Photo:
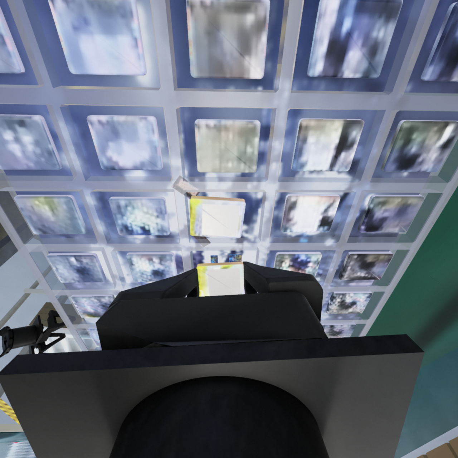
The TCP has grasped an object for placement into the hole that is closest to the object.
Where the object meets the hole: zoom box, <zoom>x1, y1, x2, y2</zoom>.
<zoom>170, 190, 320, 340</zoom>
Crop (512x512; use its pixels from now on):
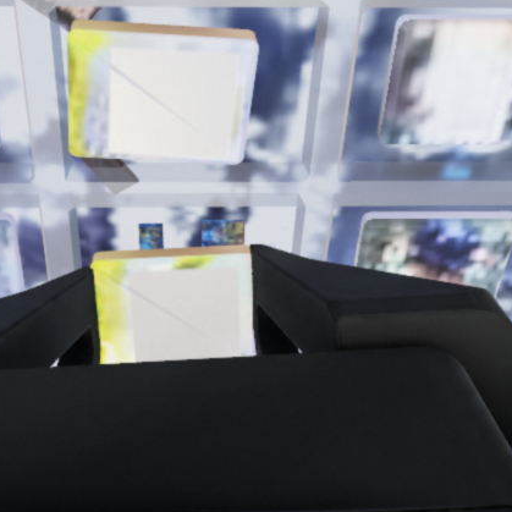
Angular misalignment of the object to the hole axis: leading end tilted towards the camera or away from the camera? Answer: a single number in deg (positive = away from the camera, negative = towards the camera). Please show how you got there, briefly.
If it were straight, the object would be seen about 46° from end-on
It's seen about 31° from end-on
Its back end leans 46 - 31 = 15° towards the camera, so its leading end points away from the camera
Answer: 15
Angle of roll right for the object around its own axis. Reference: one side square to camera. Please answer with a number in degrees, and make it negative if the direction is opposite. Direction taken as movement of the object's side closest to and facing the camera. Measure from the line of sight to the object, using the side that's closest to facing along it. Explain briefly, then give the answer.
Across its leading end, its midline runs from (96, 307) to (253, 299)
Square to the camera, that would run from (96, 304) to (253, 303)
So it's rolled about 3° left
Answer: -3
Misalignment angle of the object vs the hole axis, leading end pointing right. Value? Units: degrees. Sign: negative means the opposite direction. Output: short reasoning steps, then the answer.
Leading end at (175, 303)
10 mm back along its center line: (175, 330)
If it were straight, that would be at (175, 341)
The difference has a component of 0.1 px right
At about 5.13 px/mm, that's 0.1 / 5.13 = 0.0 mm
Its back end leans asin(0.0 / 10) = 0° that way
Answer: 0
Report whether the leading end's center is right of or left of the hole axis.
Left
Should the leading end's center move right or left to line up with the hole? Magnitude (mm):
2.5 mm right
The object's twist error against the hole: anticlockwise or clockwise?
The twist error is anticlockwise.
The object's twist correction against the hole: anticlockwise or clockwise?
The twist correction is clockwise.
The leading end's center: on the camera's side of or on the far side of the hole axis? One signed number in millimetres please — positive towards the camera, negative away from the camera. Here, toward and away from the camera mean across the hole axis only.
-3.9
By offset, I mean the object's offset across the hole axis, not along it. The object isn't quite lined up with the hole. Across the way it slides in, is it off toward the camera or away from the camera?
away
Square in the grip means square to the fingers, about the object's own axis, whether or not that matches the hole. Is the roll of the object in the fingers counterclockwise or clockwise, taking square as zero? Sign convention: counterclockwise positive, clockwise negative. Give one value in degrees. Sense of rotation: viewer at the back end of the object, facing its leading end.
0
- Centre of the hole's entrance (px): (186, 274)
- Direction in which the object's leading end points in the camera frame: [-0.03, -0.32, 0.95]
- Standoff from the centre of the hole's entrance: 4.3 mm
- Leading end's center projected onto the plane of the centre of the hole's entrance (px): (175, 288)
